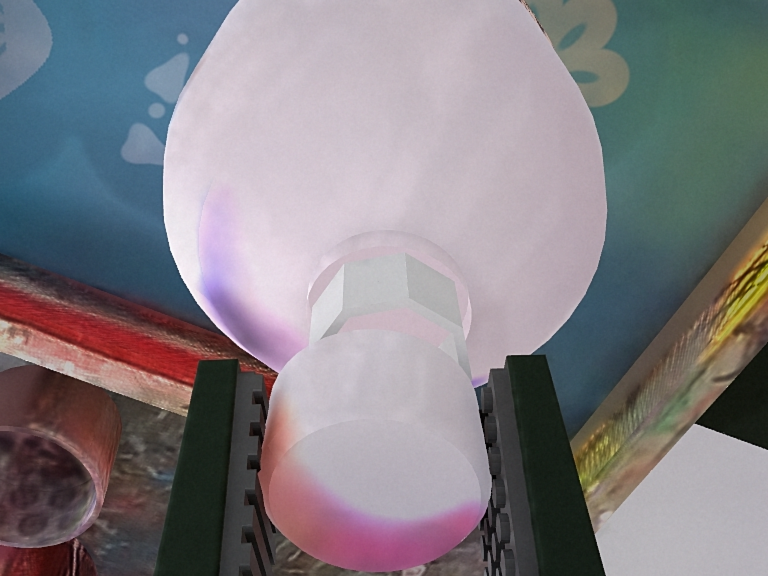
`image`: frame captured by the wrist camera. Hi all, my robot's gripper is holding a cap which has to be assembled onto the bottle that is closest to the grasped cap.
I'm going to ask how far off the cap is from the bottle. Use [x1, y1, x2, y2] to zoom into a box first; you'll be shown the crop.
[170, 200, 540, 570]
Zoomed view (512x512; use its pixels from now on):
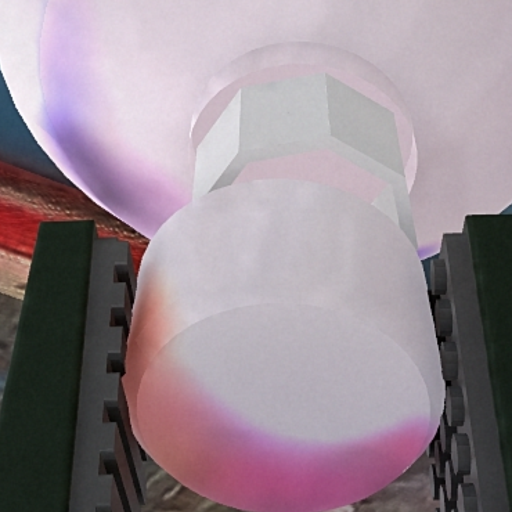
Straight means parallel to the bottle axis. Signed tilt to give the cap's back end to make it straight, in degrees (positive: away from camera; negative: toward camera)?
+2°
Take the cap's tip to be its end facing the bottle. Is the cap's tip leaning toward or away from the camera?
It's leaning away from the camera.
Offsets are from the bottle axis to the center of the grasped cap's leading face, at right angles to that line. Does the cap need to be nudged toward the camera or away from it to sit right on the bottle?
Toward it
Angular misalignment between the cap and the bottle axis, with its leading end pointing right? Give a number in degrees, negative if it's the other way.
0
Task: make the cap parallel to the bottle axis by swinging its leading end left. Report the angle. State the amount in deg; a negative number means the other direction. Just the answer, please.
0
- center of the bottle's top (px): [306, 232]
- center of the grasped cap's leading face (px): [282, 296]
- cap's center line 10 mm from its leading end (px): [284, 366]
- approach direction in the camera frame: [-0.02, -0.52, 0.86]
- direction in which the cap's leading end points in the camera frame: [-0.03, -0.49, 0.87]
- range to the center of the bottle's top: 11.4 cm
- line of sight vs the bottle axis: 37°
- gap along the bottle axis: 5.2 mm
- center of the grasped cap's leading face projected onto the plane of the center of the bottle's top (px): [282, 262]
